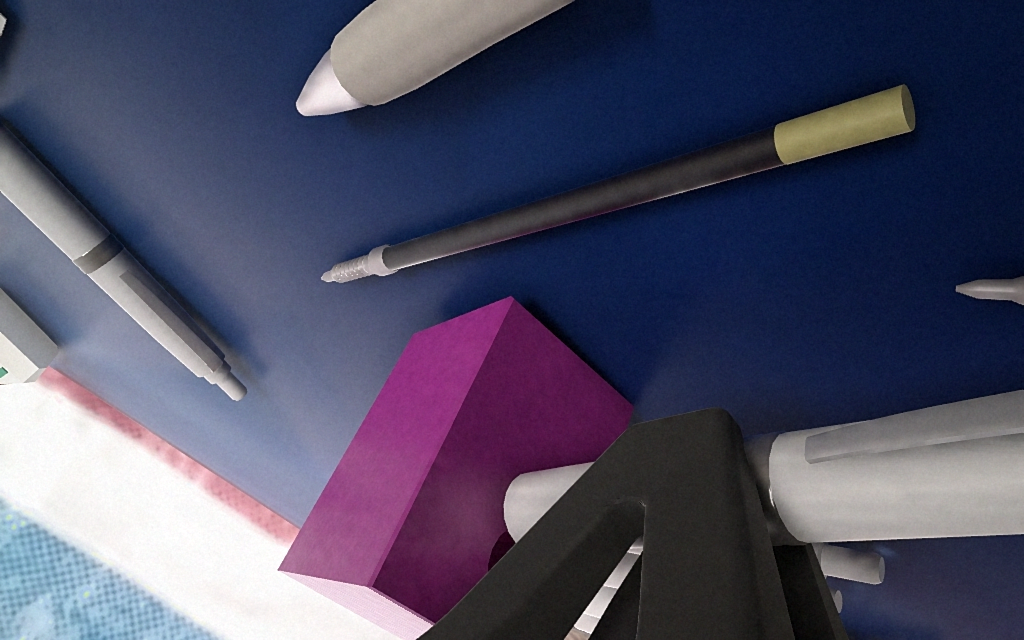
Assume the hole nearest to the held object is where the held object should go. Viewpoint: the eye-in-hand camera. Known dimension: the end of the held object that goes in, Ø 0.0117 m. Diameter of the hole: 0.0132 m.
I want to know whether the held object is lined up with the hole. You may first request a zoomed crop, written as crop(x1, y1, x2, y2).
crop(370, 260, 750, 640)
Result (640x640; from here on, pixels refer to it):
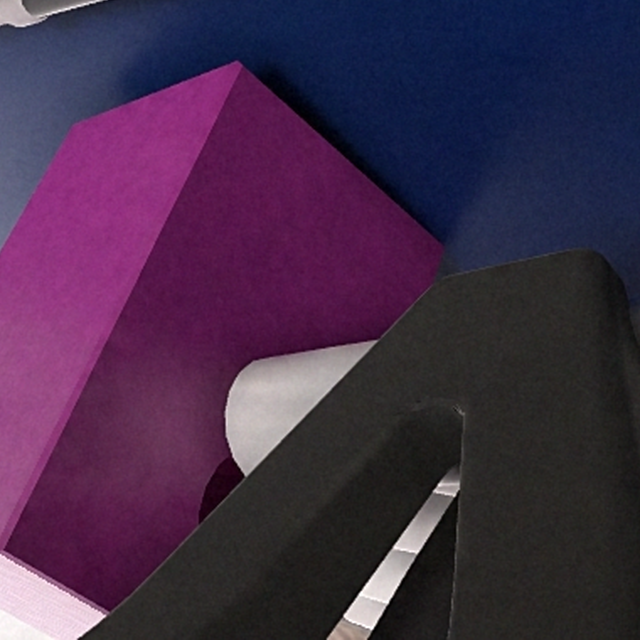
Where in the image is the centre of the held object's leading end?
x=272, y=422
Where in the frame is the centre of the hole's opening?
x=257, y=521
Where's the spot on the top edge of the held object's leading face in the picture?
x=272, y=357
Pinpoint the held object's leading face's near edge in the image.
x=224, y=418
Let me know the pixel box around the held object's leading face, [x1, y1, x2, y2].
[224, 358, 317, 488]
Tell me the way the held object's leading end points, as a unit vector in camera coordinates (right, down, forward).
[-0.66, 0.27, 0.70]
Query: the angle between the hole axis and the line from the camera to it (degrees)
40°
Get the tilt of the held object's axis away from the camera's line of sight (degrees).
43°
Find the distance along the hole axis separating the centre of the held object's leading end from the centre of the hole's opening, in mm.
2.2 mm
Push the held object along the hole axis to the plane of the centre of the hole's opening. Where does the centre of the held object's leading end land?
x=257, y=422
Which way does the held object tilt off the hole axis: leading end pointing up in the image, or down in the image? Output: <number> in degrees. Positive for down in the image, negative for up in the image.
4
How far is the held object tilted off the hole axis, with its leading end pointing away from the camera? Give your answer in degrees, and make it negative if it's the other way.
-3
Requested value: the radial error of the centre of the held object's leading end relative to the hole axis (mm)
8.5 mm
